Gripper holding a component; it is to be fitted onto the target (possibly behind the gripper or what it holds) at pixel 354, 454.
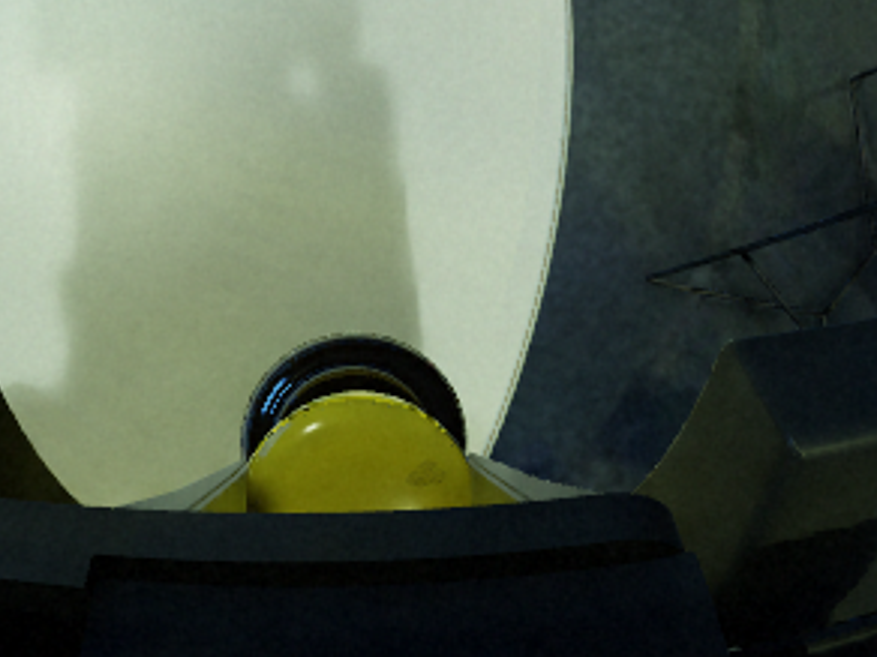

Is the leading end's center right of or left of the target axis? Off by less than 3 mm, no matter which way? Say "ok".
ok
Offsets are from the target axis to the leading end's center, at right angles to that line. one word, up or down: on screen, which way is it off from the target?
down
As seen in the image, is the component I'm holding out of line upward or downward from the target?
downward
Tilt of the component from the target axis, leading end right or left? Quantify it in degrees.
0 degrees
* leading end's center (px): (358, 496)
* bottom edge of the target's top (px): (354, 533)
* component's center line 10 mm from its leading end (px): (358, 508)
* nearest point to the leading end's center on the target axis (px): (354, 458)
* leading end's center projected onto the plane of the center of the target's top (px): (357, 490)
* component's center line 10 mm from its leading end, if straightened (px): (358, 504)
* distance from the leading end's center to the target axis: 7 mm
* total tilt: 4 degrees
